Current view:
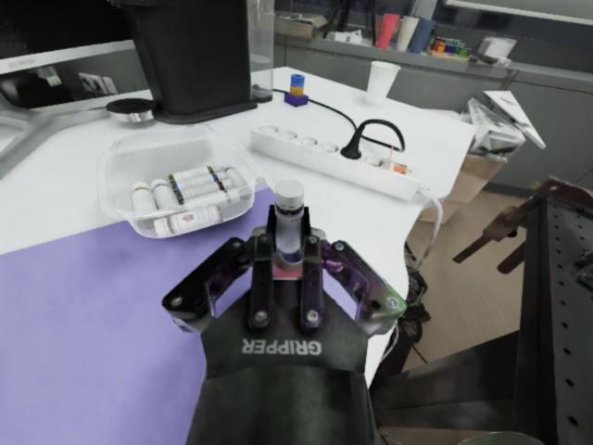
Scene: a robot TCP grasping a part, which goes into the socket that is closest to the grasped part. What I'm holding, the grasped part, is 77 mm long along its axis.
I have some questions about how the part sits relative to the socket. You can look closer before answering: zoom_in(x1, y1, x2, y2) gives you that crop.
zoom_in(240, 170, 370, 300)
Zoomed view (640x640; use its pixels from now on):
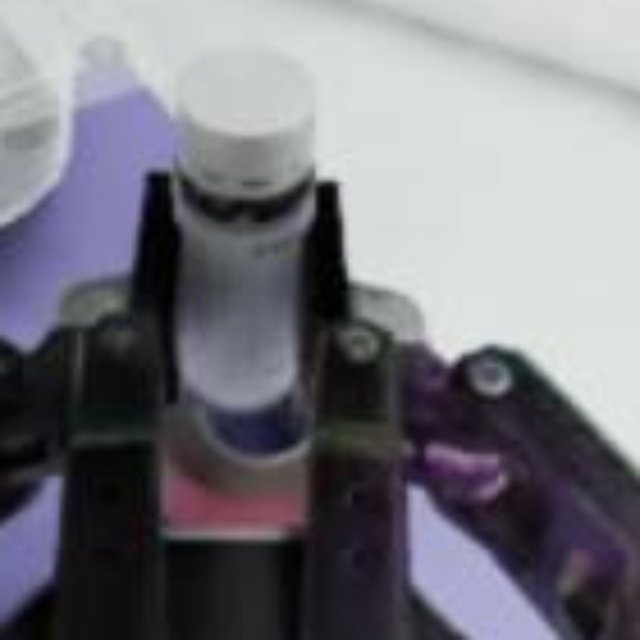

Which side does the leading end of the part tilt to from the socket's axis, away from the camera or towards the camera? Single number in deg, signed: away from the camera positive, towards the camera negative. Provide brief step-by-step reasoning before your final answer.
Leading end at [239, 373]
50 mm back along its center line: [243, 208]
If it were straight, that would be at [261, 198]
The difference has a component of 11.6 px towards the camera
At about 4.04 px/mm, that's 11.6 / 4.04 = 2.9 mm
Its top leans asin(2.9 / 50) = 3° that way, so its leading end points away from the camera
Answer: 3

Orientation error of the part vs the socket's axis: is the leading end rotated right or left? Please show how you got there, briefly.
Leading end at [239, 373]
50 mm back along its center line: [243, 208]
If it were straight, that would be at [261, 198]
The difference has a component of 16.1 px left
At about 5.88 px/mm, that's 16.1 / 5.88 = 2.7 mm
Its top leans asin(2.7 / 50) = 3° that way, so its leading end points right
Answer: right

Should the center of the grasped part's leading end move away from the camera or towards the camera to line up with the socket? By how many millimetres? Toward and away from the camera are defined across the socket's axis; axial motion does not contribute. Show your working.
Leading end at [239, 373], socket at [261, 407]
Gap along the axis ≈ 27.0 mm
Pushed straight in, it lands at [230, 445]
Its miss has a component of 42.3 px towards the camera
Scale that way ≈ 3.65 px/mm
Offset = 42.3 / 3.65 = 11.6 mm
Answer: 11.6 mm away

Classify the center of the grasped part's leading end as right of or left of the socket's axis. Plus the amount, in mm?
5.9 mm left

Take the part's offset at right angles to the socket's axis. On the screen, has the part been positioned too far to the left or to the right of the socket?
It has been positioned too far to the left.

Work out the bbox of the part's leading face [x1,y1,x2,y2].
[182, 328, 295, 421]

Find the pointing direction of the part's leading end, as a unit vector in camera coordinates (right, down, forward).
[-0.04, 0.64, 0.76]
